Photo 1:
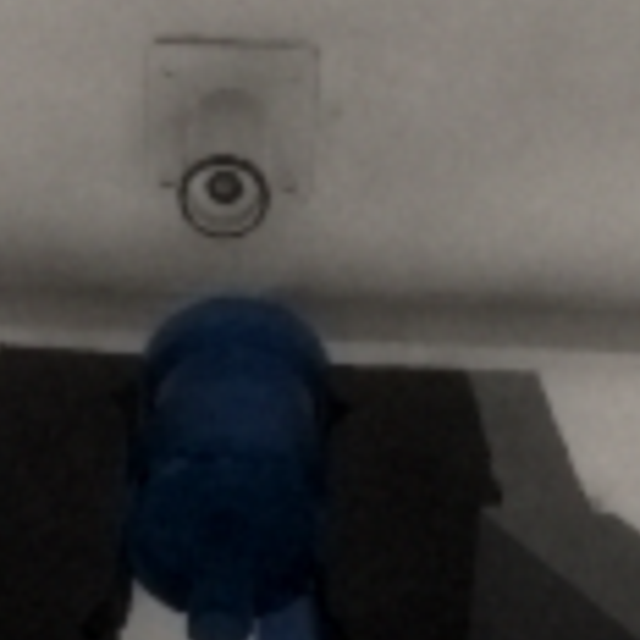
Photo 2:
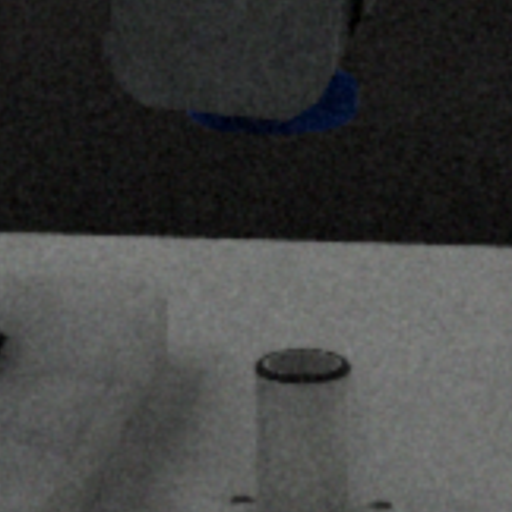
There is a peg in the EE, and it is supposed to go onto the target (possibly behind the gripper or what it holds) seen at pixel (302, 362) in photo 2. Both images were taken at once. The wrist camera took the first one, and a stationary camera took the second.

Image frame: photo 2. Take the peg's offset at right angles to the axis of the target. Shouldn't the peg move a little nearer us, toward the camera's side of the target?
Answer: No

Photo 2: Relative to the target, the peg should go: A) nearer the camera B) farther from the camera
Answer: B

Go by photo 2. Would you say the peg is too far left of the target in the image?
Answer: Yes

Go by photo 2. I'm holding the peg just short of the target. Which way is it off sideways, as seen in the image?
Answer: Left.
